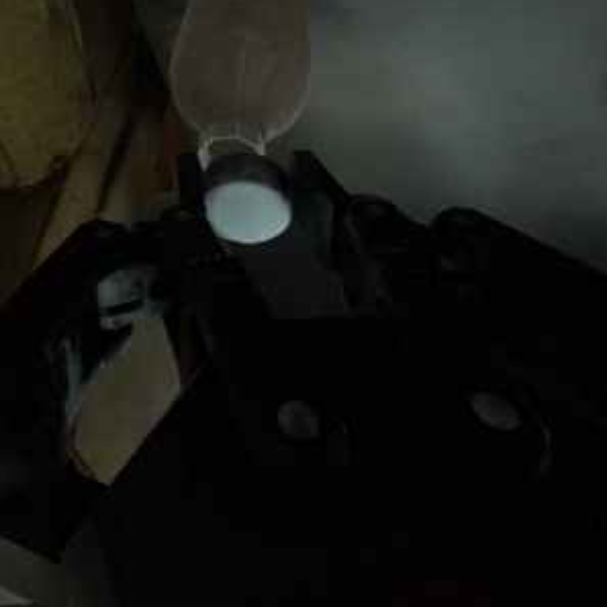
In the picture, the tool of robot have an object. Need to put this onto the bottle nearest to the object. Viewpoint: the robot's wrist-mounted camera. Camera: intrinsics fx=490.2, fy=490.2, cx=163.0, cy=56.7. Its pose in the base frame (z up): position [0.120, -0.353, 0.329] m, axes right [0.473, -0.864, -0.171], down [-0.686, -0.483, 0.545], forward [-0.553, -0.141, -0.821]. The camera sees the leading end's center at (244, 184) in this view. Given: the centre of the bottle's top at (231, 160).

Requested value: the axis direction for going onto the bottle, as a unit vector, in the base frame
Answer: [0.00, 0.00, -1.00]
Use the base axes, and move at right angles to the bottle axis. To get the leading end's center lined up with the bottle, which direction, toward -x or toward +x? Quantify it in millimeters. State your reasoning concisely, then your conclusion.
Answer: Move to the right ≈ -5.4 mm, along [0.51, -0.86, 0.00]
Move away from the viewer ≈ 0.6 mm, along [-0.86, -0.51, 0.00]
x: -5.4 × 0.51 + 0.6 × -0.86 = -3.3 mm
Final answer: -x, 3.3 mm
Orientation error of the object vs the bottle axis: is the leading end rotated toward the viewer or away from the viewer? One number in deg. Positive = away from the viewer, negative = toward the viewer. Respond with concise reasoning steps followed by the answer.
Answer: If it were straight, the object would be seen about 47° from end-on
It's seen about 45° from end-on
Its rear end leans 47 - 45 = 2° toward the viewer, so its leading end points away from the viewer
Final answer: 2
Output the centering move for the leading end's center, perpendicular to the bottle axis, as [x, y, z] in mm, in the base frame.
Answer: [-3.2, 4.3, 0.0]
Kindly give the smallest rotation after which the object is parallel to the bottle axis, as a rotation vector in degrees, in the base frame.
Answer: [1, -2, 0]
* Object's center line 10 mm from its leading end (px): (244, 206)
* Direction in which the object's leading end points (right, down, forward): [0.17, -0.51, 0.85]
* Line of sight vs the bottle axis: 45°
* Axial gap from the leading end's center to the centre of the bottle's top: 11.6 mm
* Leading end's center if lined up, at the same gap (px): (229, 184)
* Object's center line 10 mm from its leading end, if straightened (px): (243, 207)
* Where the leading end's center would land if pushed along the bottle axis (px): (246, 160)
